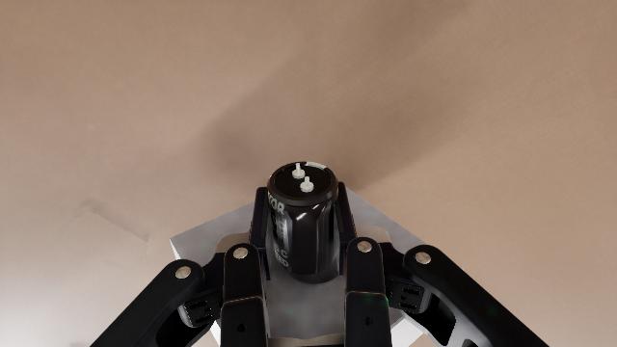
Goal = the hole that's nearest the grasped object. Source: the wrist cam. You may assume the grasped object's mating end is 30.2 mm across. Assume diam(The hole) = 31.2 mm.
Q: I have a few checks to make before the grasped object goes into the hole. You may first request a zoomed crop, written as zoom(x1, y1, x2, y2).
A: zoom(210, 120, 410, 320)
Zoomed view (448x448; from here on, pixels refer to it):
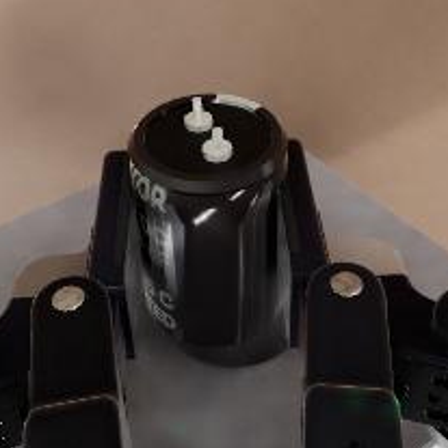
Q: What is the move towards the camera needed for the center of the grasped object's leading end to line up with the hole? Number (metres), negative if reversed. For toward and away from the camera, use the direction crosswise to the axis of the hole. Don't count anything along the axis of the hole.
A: 0.0021
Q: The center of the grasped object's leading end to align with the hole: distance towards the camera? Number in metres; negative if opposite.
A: 0.0021
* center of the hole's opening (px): (233, 309)
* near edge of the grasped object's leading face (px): (215, 350)
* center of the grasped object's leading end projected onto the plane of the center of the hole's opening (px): (215, 302)
